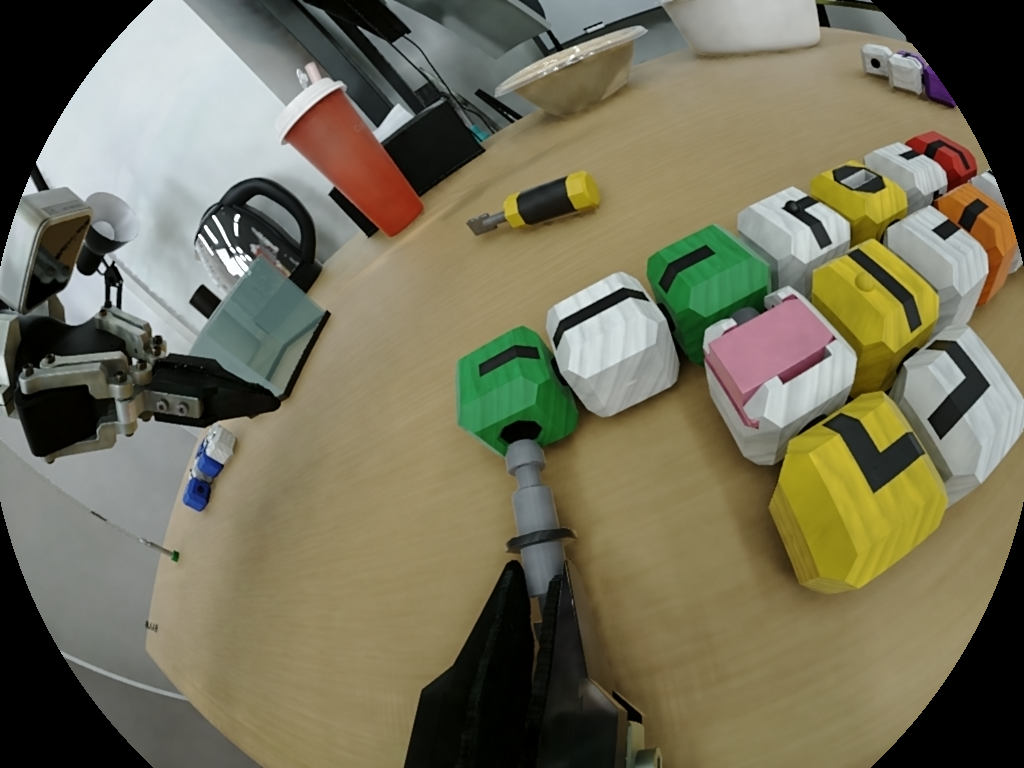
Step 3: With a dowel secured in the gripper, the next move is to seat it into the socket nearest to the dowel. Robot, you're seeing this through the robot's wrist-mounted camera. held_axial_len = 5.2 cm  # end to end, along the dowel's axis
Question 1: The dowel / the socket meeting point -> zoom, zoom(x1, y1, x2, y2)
zoom(430, 390, 620, 580)
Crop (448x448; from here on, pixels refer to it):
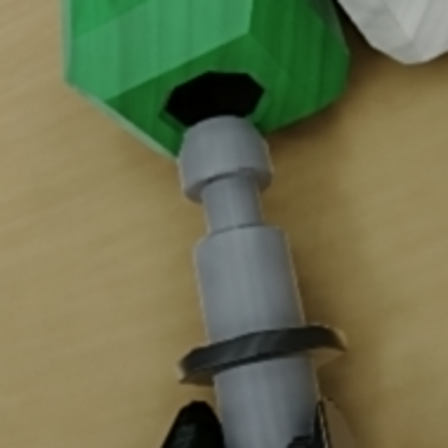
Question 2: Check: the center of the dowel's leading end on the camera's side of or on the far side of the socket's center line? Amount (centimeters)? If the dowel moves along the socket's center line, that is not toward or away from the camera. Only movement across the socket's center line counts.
far side, 0.02 cm
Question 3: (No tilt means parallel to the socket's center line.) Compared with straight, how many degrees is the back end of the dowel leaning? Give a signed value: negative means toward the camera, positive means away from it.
+6.8°
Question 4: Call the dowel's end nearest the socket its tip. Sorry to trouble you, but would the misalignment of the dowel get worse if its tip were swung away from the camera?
No
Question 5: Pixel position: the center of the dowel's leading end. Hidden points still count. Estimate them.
(218, 130)
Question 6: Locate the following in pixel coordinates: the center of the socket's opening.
(214, 104)
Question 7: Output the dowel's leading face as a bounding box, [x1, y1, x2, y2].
[179, 112, 256, 147]
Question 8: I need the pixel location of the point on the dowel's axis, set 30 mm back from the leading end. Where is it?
(268, 395)
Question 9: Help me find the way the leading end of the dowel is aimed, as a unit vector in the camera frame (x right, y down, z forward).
[-0.15, -0.81, 0.57]
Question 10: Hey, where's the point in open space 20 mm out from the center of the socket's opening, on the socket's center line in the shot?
(244, 264)
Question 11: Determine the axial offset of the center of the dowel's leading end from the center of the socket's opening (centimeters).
0.34 cm
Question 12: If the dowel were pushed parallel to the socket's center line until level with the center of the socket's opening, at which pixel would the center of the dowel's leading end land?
(213, 105)
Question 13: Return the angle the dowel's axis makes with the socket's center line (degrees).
6.8 degrees
